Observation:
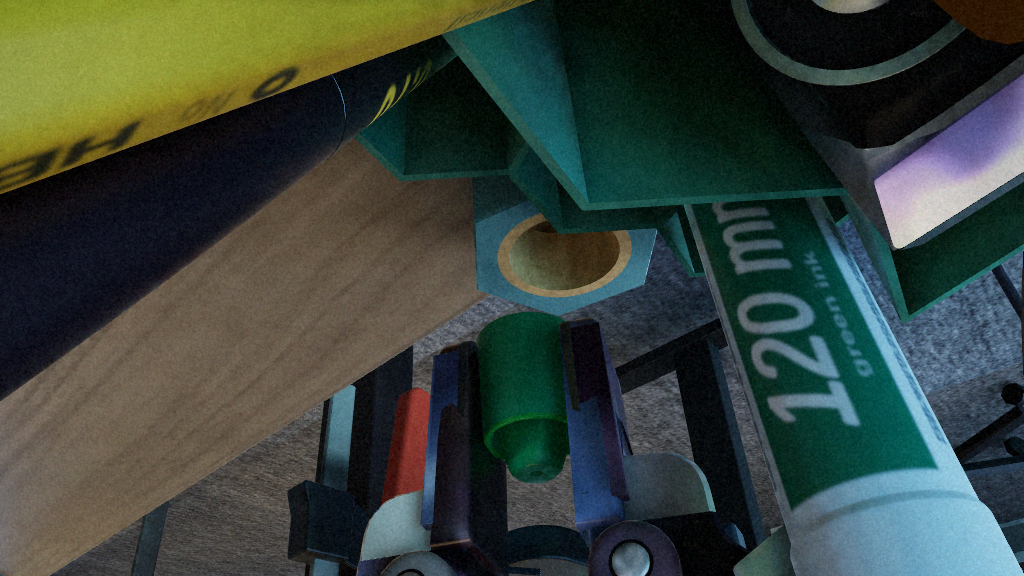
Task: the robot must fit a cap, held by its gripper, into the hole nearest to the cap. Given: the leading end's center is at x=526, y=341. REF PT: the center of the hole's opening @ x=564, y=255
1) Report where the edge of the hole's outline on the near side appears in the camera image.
x=561, y=217
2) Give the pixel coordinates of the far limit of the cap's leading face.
x=530, y=369
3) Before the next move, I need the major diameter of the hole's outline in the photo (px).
111 px
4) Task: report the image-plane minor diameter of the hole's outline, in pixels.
72 px
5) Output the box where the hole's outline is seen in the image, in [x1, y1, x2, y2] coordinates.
[509, 217, 619, 290]
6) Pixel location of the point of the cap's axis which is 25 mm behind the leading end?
x=535, y=463
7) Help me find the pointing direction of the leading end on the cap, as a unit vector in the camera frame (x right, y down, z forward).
[-0.05, -0.77, 0.64]
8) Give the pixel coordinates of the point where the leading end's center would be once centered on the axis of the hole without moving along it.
x=572, y=312
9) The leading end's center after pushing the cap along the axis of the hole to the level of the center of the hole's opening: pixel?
x=521, y=286
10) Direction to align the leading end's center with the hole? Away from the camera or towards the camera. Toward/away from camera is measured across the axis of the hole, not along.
Towards
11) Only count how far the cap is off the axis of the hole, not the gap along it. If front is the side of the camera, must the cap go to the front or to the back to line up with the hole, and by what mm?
To the front, 8 mm.
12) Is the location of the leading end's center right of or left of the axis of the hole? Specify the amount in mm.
Left, 9 mm
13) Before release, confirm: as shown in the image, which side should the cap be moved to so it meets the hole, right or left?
Right
